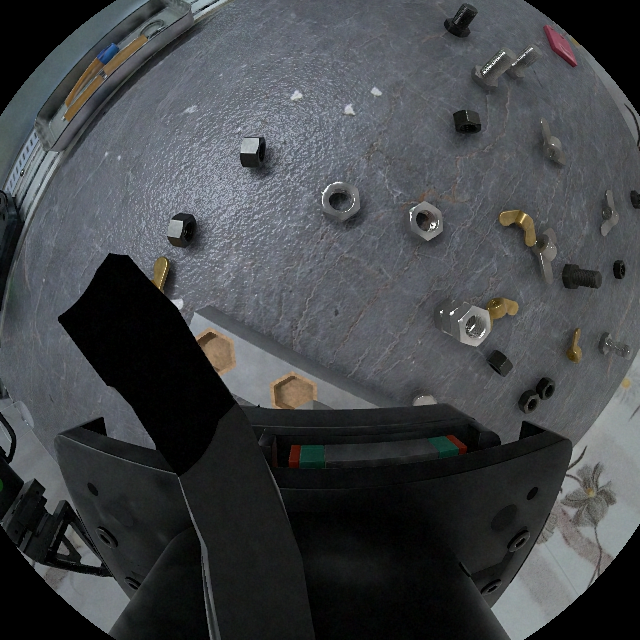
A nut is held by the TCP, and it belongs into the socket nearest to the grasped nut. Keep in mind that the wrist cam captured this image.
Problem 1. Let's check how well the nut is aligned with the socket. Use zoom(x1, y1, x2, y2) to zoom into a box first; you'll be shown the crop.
zoom(260, 340, 390, 470)
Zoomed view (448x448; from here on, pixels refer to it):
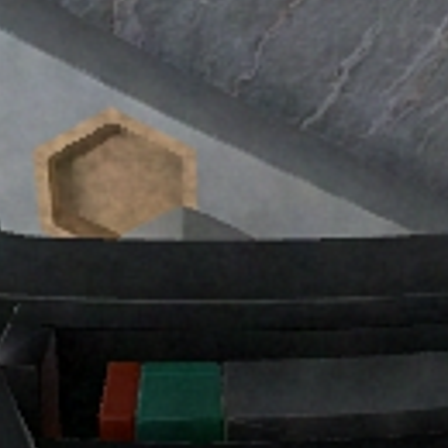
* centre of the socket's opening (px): (116, 192)
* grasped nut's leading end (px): (185, 276)
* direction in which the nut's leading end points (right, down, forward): [-0.01, -0.18, 0.98]
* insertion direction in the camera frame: [-0.01, -0.21, 0.98]
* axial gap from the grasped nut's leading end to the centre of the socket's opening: 30 mm
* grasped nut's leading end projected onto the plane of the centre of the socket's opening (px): (188, 185)
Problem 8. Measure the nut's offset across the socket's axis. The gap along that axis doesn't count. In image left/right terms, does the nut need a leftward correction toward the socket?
Yes
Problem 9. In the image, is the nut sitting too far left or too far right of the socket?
Right
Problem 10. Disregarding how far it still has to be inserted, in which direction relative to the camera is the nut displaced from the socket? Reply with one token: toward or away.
toward
